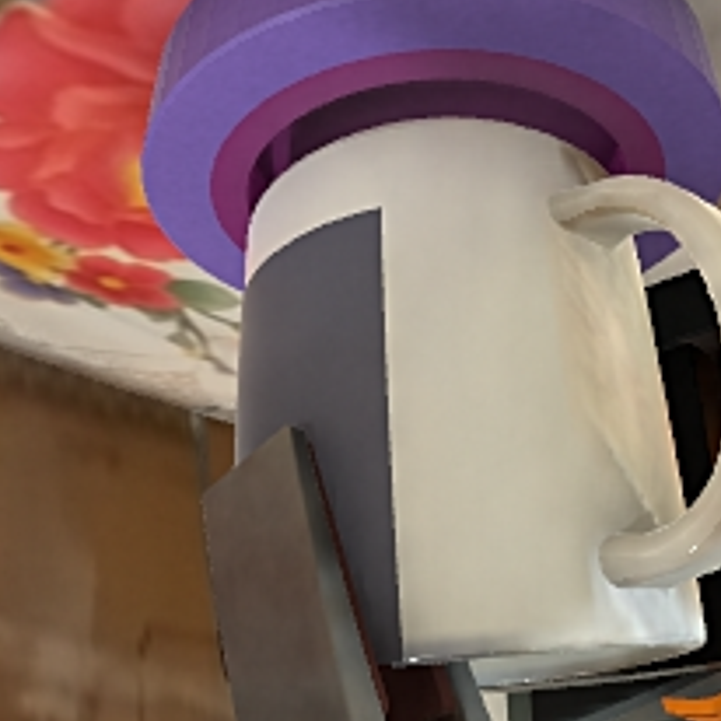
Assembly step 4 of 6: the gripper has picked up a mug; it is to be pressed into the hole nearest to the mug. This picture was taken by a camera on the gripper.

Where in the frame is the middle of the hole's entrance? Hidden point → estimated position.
[439, 205]

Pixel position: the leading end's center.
[437, 226]

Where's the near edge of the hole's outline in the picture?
[434, 79]

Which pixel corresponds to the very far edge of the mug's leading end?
[441, 308]

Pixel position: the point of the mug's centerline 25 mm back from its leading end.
[445, 329]

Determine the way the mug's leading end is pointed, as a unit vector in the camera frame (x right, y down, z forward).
[-0.09, -0.87, 0.49]

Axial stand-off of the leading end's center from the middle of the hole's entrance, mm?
3.1 mm

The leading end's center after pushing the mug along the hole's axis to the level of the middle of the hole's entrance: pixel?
[437, 215]

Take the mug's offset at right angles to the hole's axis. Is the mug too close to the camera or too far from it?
Too far

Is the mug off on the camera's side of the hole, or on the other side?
the other side

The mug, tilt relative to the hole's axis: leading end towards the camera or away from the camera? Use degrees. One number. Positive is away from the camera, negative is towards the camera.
+2

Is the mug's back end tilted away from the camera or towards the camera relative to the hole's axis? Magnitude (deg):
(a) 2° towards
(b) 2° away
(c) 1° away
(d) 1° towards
a

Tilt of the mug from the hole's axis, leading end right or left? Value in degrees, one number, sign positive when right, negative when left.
-1

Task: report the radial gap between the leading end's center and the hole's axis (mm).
3.8
